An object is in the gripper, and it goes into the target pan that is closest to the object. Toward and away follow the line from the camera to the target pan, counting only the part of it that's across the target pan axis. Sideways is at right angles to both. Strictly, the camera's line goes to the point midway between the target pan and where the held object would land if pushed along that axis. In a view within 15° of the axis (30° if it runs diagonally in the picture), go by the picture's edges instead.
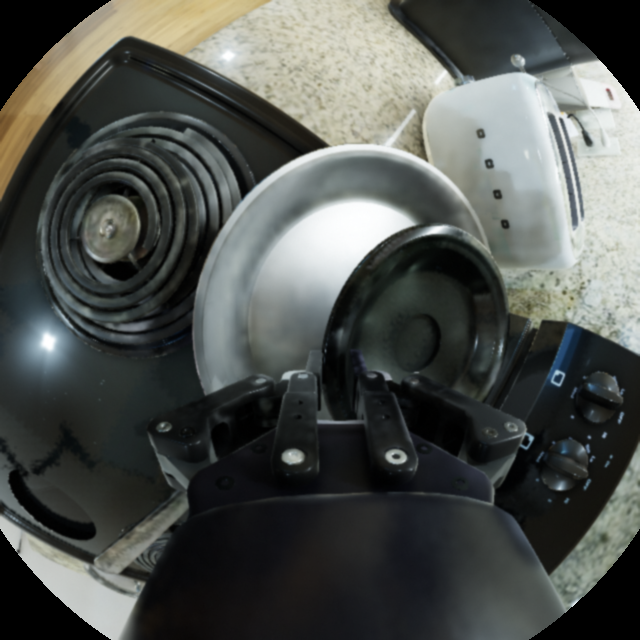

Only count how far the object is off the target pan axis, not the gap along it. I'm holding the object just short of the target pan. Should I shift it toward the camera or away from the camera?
I should shift it toward the camera.
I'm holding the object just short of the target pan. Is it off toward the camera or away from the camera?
It's off away from the camera.
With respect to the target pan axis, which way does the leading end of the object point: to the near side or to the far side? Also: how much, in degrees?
6 degrees to the far side
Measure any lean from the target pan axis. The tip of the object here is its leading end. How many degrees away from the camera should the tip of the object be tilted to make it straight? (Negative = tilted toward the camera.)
-6°
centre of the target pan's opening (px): x=392, y=332
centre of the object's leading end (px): x=415, y=342
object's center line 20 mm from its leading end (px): x=429, y=349
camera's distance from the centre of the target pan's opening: 22.7 cm
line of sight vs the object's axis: 40 degrees
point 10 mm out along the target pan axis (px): x=399, y=335
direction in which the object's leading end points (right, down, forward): [-0.27, -0.20, 0.94]
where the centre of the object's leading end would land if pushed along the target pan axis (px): x=404, y=337
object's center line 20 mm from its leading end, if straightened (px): x=431, y=350
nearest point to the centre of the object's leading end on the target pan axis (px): x=403, y=337
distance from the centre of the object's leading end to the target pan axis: 0.016 m
